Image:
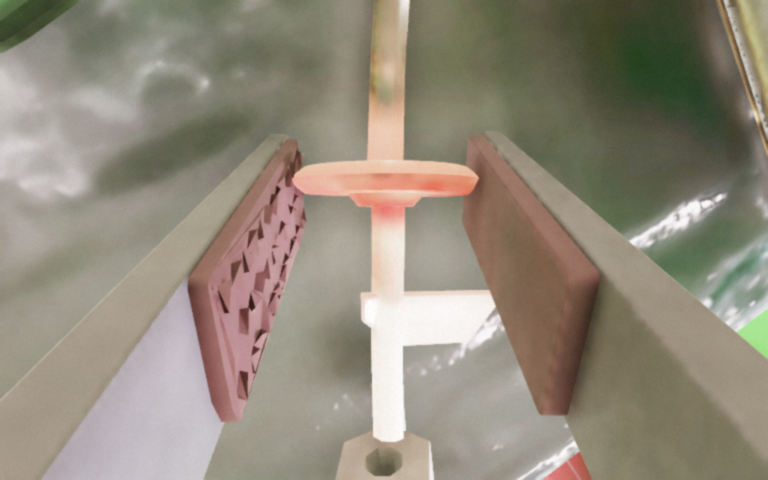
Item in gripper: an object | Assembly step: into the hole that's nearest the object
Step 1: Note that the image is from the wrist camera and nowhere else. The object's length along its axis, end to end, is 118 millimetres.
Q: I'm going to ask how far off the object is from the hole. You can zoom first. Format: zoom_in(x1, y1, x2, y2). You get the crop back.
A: zoom_in(300, 260, 520, 480)
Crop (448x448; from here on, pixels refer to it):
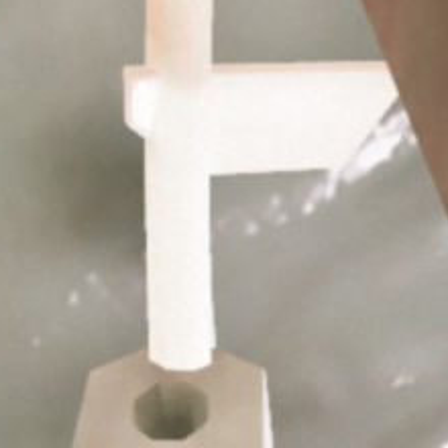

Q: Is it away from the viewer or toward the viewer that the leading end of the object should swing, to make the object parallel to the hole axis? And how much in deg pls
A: Away, 15 degrees

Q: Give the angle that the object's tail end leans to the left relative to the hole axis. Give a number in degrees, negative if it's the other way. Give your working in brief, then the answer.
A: Leading end at x=179, y=356
30 mm back along its center line: x=182, y=72
If it were straight, that would be at x=144, y=101
The difference has a component of 44.0 px to the right
At about 10.18 px/mm, that's 44.0 / 10.18 = 4.3 mm
Its tail end leans asin(4.3 / 30) = 8° that way, so its leading end points to the left
Answer: -8

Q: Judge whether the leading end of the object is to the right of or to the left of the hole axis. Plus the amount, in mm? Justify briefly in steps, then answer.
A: Leading end at x=179, y=356, hole at x=170, y=410
Gap along the axis ≈ 6.9 mm
Pushed straight in, it lands at x=186, y=408
Its miss has a component of 16.3 px to the right
Scale that way ≈ 9.37 px/mm
Offset = 16.3 / 9.37 = 1.7 mm
Answer: Right, 1.7 mm
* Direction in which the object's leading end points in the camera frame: [-0.01, 1.00, 0.06]
